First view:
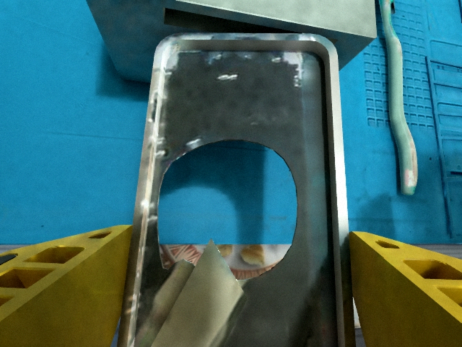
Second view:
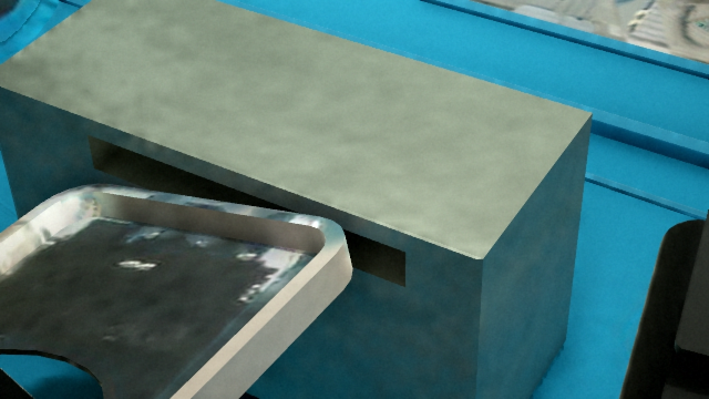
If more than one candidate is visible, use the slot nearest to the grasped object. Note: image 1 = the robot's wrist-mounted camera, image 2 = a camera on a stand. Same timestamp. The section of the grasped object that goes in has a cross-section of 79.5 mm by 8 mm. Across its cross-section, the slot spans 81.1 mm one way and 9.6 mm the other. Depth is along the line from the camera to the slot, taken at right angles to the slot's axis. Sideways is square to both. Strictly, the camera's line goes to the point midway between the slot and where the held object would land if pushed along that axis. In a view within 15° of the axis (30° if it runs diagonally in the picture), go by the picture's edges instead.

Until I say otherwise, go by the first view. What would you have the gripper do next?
Swing the grasped object's rear end 4° further from the camera, pivoting on its leading end. Turn it 14° clockwise, as seen from its rear end. Move the grasped object 4 mm to the right. Then slide it straight in.

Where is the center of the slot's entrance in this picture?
[253, 32]

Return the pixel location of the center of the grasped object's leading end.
[245, 39]

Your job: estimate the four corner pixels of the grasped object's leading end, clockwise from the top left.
[169, 32], [323, 33], [317, 46], [174, 45]

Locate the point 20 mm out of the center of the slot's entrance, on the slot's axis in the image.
[252, 71]

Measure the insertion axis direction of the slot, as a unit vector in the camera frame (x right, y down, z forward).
[0.04, -0.99, 0.17]

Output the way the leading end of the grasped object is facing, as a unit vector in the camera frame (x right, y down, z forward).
[0.04, -0.97, 0.23]

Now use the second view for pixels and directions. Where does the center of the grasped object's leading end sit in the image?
[213, 215]

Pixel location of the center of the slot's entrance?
[238, 207]

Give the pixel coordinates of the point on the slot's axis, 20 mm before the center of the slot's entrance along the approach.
[182, 262]

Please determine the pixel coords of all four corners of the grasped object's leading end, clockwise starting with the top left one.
[93, 181], [341, 220], [349, 254], [103, 211]

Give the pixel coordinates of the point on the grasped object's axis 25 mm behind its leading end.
[138, 279]

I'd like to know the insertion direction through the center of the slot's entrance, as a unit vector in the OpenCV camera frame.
[0.51, -0.56, 0.66]

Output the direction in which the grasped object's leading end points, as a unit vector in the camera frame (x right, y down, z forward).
[0.52, -0.50, 0.69]

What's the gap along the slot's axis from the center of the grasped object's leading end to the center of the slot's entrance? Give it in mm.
4 mm

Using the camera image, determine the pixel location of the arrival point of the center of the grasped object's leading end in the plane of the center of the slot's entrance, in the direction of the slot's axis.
[224, 204]

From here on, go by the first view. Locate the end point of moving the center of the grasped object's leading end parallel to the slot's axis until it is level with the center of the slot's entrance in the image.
[245, 31]

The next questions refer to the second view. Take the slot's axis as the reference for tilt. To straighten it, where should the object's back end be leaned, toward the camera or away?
It should be leaned away from the camera.
